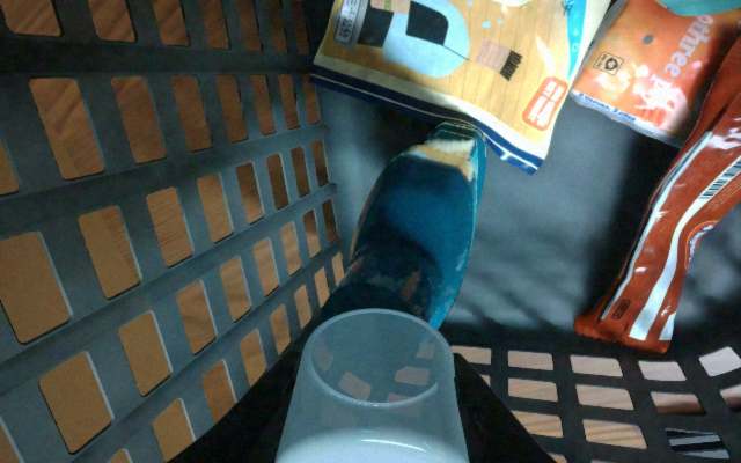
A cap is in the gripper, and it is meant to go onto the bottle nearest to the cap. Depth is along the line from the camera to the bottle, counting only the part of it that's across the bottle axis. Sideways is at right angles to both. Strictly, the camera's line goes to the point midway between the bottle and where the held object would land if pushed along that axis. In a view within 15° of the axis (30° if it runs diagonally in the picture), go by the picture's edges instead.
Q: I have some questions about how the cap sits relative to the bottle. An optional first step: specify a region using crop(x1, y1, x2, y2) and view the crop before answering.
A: crop(200, 143, 520, 463)
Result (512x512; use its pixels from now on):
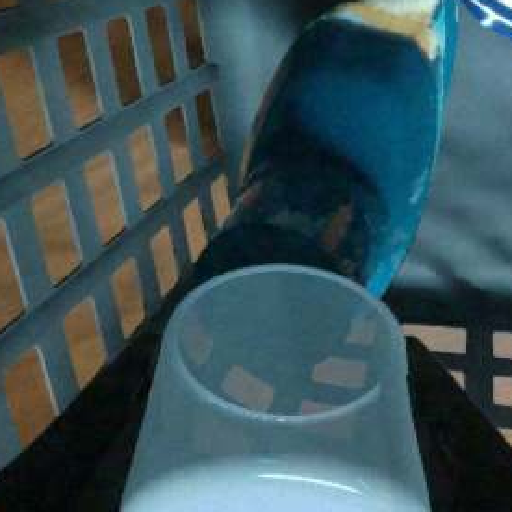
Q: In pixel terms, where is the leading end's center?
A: (284, 349)
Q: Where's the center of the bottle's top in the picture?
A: (268, 303)
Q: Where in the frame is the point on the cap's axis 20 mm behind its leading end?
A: (277, 494)
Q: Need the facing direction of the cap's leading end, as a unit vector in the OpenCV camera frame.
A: [0.06, -0.54, 0.84]
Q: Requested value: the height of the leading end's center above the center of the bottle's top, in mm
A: 9.2 mm
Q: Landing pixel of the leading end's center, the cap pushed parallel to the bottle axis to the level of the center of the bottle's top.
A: (301, 311)
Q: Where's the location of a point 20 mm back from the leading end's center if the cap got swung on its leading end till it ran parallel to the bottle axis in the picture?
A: (234, 462)
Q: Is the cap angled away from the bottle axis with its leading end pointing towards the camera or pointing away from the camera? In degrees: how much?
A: Towards, 7 degrees
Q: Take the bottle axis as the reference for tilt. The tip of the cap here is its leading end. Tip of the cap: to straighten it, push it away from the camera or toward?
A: Away
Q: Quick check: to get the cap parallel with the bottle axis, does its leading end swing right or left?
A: Right
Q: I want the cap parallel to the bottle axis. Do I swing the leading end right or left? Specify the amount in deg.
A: Right, 17 degrees
